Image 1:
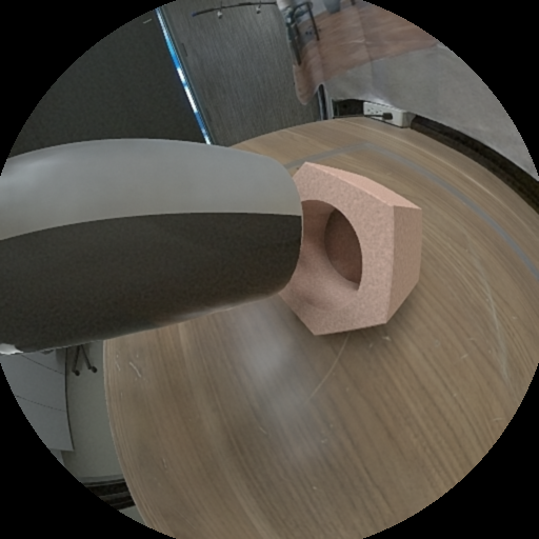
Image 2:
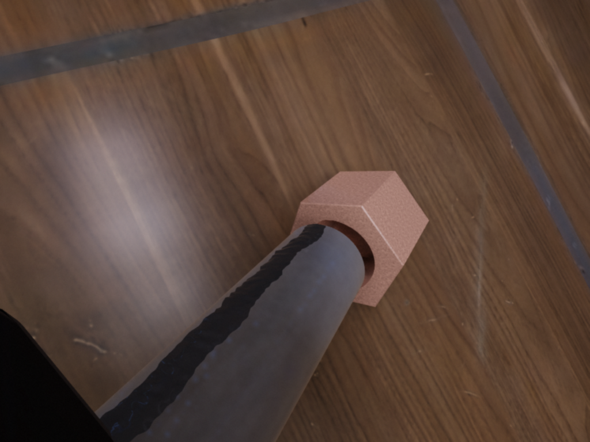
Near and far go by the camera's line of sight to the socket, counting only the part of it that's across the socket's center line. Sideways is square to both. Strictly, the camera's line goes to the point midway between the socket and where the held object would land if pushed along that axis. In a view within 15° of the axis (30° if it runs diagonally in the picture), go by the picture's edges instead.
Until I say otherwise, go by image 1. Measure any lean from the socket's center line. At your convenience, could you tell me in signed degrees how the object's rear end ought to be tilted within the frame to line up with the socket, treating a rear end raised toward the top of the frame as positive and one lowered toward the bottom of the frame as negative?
-5.2°
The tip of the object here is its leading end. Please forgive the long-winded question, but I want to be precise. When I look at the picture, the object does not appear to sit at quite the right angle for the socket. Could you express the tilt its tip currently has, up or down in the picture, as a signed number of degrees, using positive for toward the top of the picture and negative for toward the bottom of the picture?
-5.2°
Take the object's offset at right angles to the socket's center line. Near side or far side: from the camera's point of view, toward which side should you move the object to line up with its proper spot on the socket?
Far side
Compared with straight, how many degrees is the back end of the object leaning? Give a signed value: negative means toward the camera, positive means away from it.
-4.4°
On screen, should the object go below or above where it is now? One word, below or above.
below
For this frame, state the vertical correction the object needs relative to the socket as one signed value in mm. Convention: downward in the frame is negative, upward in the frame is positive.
-15 mm
